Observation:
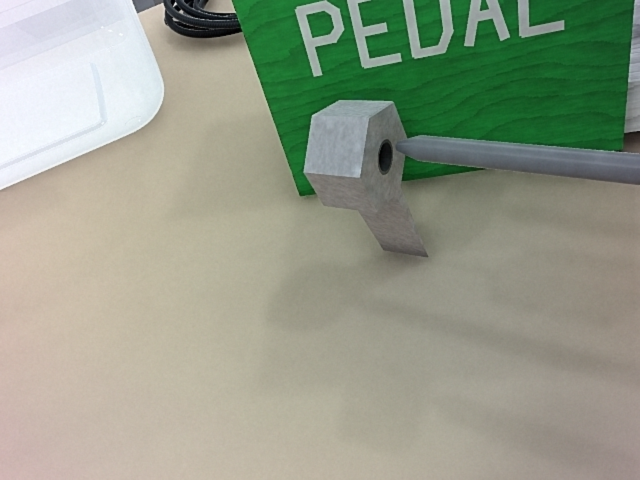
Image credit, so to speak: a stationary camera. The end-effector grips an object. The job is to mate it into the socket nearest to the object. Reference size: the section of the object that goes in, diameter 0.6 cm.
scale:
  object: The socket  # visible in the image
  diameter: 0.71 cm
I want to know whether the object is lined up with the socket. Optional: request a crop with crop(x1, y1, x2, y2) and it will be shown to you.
crop(320, 50, 510, 240)
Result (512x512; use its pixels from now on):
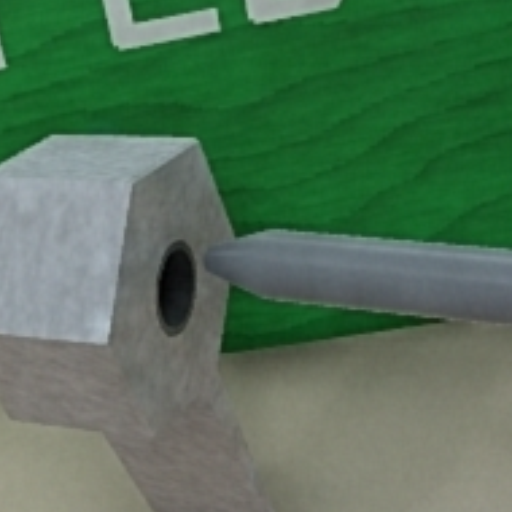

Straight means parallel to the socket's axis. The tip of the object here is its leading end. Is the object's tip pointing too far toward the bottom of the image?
No

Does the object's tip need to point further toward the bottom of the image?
Yes

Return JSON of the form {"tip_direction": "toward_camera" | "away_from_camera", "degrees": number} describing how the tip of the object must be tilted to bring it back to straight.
{"tip_direction": "toward_camera", "degrees": 3}

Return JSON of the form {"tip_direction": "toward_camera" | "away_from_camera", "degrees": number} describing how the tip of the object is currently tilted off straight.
{"tip_direction": "away_from_camera", "degrees": 3}

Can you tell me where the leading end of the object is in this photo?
x=207, y=258

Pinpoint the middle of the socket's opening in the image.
x=176, y=288

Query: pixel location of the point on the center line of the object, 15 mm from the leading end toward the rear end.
x=366, y=273

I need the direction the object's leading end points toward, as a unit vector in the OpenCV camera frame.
[-0.82, -0.17, 0.54]

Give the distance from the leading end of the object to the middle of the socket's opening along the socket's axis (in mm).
3

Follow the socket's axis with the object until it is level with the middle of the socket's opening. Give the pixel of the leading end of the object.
x=180, y=256
